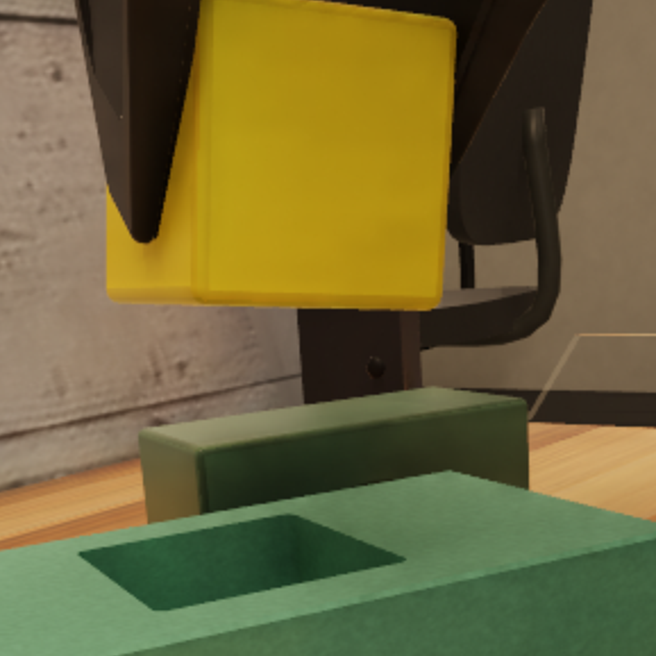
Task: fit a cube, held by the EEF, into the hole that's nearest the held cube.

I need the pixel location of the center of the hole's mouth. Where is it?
x=232, y=556
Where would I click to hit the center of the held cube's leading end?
x=265, y=306
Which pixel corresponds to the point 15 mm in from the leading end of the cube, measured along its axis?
x=268, y=167
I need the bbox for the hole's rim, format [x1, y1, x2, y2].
[74, 512, 411, 613]
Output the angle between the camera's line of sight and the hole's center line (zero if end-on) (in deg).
75
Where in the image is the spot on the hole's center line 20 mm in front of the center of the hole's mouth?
x=217, y=391
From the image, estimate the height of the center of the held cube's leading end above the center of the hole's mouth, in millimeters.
29.3
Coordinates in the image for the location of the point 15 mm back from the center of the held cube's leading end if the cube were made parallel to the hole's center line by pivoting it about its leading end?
x=253, y=167
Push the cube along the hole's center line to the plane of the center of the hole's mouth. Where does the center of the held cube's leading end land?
x=285, y=557
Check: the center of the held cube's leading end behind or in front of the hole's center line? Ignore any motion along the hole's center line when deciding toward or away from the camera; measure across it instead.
in front
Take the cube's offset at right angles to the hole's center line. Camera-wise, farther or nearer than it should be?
Nearer
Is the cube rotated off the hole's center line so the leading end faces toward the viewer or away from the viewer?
toward
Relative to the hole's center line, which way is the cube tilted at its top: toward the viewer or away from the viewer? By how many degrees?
3 degrees away
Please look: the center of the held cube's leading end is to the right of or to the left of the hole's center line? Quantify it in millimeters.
6.3 mm right
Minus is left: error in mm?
6.3 mm
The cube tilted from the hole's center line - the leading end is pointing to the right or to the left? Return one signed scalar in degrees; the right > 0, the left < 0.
-6
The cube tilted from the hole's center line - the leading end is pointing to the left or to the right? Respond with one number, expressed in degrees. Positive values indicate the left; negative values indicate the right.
6
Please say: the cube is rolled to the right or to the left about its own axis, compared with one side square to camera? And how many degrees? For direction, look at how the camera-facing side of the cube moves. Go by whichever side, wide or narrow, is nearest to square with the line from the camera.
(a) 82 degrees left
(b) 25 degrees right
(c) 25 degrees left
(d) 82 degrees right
b
